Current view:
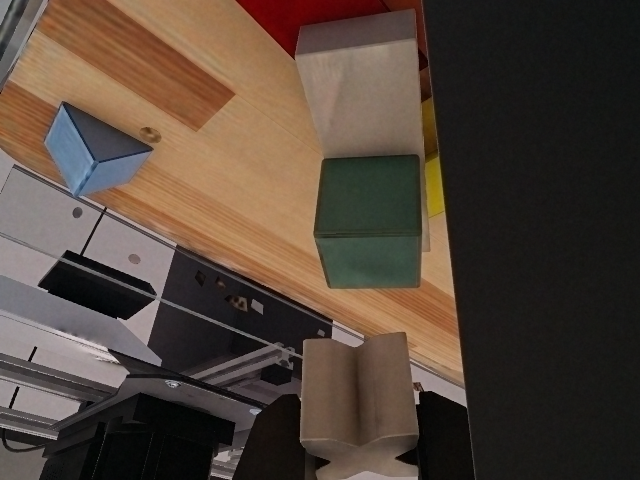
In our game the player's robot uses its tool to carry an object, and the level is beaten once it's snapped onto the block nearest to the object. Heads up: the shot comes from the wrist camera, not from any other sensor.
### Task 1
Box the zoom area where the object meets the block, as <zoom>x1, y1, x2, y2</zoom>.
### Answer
<zoom>210, 160, 530, 480</zoom>
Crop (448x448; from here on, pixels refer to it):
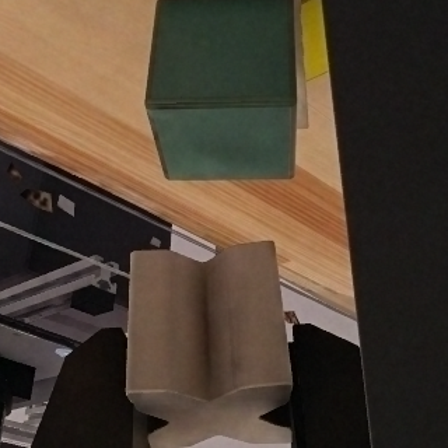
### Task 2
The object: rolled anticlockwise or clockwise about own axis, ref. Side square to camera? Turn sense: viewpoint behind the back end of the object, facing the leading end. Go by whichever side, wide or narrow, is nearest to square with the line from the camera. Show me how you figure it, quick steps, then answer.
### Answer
Across its leading end, its midline runs from (141,286) to (276,277)
Square to the camera, that would run from (140,284) to (276,279)
So it's rolled about 4° anticlockwise
=> anticlockwise
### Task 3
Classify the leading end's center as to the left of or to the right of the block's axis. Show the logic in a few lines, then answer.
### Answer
Leading end at (208,282), block at (224,146)
Gap along the axis ≈ 29.0 mm
Pushed straight on, it lands at (213,146)
Its miss has a component of 11.1 px to the left
Scale that way ≈ 4.93 px/mm
Offset = 11.1 / 4.93 = 2.3 mm
=> left
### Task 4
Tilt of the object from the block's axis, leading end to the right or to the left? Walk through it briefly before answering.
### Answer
Leading end at (208,282)
20 mm back along its center line: (213,392)
If it were straight, that would be at (203,398)
The difference has a component of 9.8 px to the right
At about 6.17 px/mm, that's 9.8 / 6.17 = 1.6 mm
Its back end leans asin(1.6 / 20) = 5° that way, so its leading end points to the left
=> left
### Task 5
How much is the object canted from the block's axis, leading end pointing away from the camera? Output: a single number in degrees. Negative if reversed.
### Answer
9
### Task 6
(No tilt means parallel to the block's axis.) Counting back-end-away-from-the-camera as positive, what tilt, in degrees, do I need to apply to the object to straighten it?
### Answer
9 degrees
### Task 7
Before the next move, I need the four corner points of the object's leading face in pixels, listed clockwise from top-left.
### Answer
(129,249), (274,238), (278,310), (151,318)
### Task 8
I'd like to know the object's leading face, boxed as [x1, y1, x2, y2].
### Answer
[129, 238, 278, 318]
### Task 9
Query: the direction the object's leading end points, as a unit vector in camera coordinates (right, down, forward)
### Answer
[0.01, -0.72, 0.69]
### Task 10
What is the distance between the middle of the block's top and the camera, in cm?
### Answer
14.5 cm
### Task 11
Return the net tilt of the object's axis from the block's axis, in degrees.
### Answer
10°
